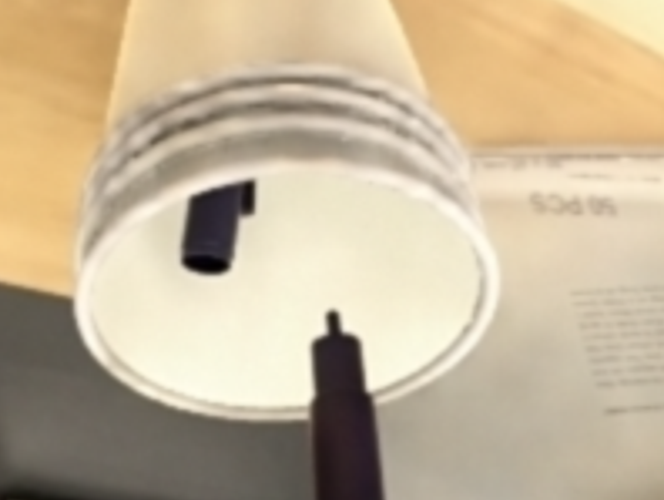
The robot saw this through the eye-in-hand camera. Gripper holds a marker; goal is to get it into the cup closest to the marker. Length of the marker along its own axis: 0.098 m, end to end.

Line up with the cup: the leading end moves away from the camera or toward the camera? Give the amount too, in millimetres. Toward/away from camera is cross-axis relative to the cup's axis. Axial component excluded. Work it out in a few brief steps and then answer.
Leading end at [332, 310], cup at [288, 313]
Gap along the axis ≈ 3.4 mm
Pushed straight in, it lands at [330, 295]
Its miss has a component of 13.4 px toward the camera
Scale that way ≈ 3.28 px/mm
Offset = 13.4 / 3.28 = 4.1 mm
Answer: 4.1 mm away
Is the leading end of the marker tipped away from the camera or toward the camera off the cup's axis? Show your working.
If it were straight, the marker would be seen about 53° from end-on
It's seen about 57° from end-on
Its back end leans 57 - 53 = 4° away from the camera, so its leading end points toward the camera
Answer: Toward
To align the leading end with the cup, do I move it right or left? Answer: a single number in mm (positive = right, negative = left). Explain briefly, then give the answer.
Leading end at [332, 310], cup at [288, 313]
Gap along the axis ≈ 3.4 mm
Pushed straight in, it lands at [330, 295]
Its miss has a component of 43.4 px right
Scale that way ≈ 5.44 px/mm
Offset = 43.4 / 5.44 = 8.0 mm
Answer: -8.0
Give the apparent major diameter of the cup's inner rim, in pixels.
393
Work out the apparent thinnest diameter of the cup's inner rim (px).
239
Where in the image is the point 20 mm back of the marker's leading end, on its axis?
[341, 408]
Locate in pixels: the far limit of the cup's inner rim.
[302, 416]
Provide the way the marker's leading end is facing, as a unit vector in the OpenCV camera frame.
[-0.02, -0.91, 0.41]
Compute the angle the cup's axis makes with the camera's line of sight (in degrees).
53
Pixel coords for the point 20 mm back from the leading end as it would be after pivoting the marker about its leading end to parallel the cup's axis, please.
[343, 404]
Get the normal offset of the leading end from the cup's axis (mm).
9.0
